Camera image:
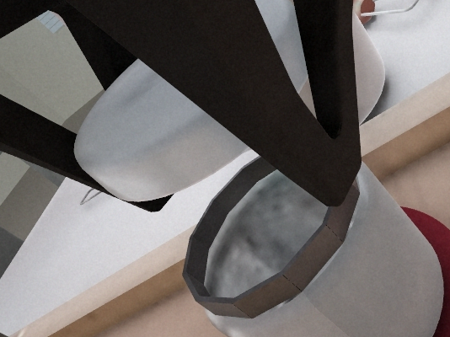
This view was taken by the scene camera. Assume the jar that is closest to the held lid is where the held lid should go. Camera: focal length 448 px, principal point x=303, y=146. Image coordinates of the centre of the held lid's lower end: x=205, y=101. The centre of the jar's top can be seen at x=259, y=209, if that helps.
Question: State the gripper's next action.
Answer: Tilt the held lid's tail end 4.1° toward the bottom of the picture and 7.6° away from the viewer, pivoting on its leading end. Move the held lid 10.1 mm toward the bottom of the picture and 3.7 mm toward the viewer. Then push it straight on.
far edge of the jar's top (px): x=230, y=177
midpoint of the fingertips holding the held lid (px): x=244, y=192
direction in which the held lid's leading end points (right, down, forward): [0.48, 0.67, 0.57]
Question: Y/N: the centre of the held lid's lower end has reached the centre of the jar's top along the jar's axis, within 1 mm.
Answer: no
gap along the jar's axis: 30.1 mm
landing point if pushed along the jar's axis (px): x=280, y=178
